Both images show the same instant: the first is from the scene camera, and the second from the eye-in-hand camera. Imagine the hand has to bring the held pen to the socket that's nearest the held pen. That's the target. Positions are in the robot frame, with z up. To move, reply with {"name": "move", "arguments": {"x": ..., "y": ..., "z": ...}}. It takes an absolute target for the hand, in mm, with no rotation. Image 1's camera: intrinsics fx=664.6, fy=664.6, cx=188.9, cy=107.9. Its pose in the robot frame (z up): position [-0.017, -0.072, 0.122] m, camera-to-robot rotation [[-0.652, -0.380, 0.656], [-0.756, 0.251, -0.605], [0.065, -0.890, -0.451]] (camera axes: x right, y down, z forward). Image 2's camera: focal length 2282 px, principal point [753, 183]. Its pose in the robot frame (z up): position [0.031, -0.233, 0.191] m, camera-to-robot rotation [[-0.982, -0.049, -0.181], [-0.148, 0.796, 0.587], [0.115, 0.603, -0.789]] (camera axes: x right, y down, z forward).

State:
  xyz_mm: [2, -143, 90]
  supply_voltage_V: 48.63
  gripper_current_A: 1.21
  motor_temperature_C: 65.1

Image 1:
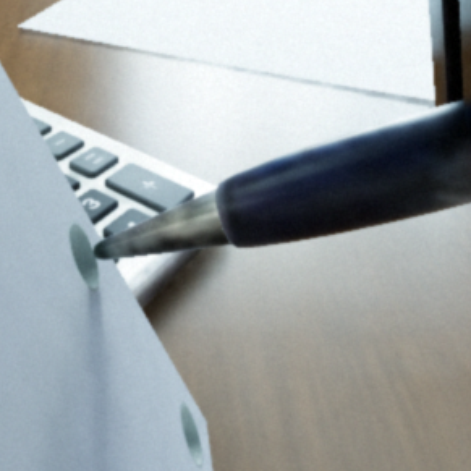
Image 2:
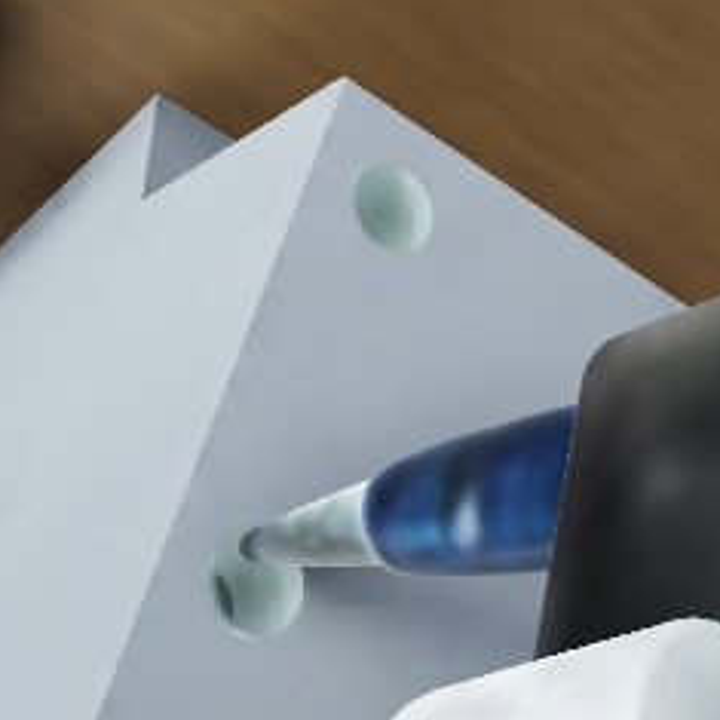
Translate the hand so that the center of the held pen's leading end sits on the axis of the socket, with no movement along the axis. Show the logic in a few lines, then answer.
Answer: Now at [2, -143, 90]
Move by [-1, 2, 2]
x: 2 - 1 = 1
y: -143 + 2 = -141
z: 90 + 2 = 92
So: {"name": "move", "arguments": {"x": 1, "y": -141, "z": 92}}
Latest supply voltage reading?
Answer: 48.63 V
